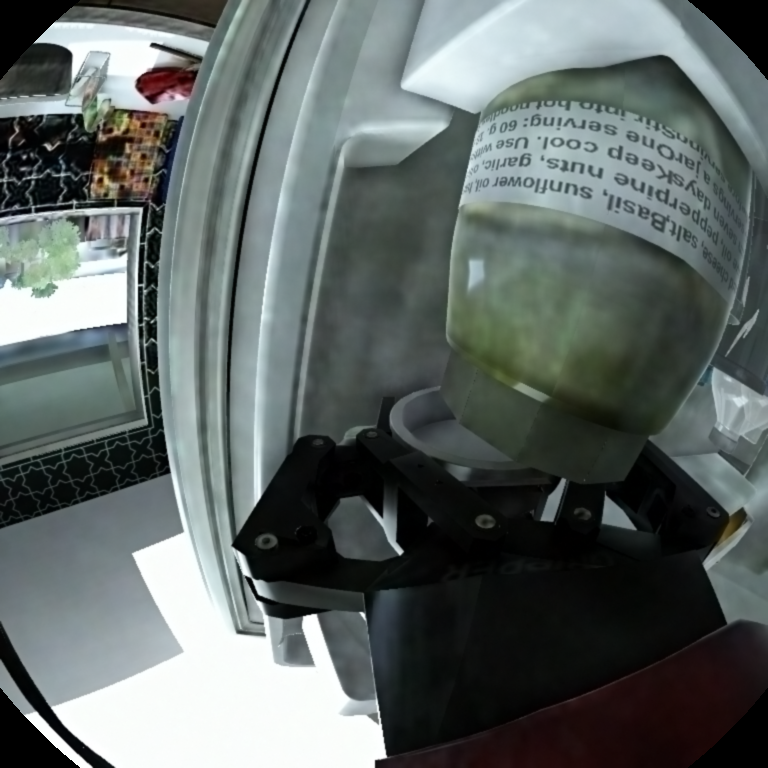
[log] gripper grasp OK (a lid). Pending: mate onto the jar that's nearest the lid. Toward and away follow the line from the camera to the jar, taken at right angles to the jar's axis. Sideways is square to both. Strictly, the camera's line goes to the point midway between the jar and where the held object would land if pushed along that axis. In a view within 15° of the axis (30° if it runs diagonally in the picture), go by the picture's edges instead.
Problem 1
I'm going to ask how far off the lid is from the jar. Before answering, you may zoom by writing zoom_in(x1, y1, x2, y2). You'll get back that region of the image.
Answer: zoom_in(330, 260, 690, 620)
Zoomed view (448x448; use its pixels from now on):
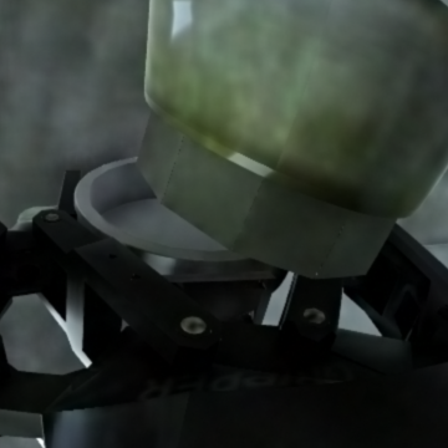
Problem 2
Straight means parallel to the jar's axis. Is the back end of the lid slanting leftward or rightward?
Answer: It slants rightward.
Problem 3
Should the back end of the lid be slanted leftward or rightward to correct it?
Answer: It should be slanted leftward.
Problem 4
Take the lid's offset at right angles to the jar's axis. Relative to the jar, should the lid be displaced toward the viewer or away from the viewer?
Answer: Toward the viewer
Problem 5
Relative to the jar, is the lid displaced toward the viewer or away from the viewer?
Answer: Away from the viewer
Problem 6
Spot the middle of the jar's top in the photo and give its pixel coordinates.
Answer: (261, 195)
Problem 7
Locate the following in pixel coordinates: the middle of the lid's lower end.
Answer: (189, 195)
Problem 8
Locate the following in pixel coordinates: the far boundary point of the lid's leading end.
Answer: (210, 159)
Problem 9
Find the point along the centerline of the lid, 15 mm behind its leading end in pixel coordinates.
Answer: (184, 235)
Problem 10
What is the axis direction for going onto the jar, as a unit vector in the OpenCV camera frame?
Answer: [0.21, -0.89, -0.41]
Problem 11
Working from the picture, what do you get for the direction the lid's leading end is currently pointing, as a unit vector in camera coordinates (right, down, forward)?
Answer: [0.01, -0.94, -0.34]
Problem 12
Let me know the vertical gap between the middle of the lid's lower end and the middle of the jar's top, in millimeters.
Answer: 18 mm
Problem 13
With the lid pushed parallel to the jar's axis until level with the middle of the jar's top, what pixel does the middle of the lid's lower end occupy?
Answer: (208, 145)
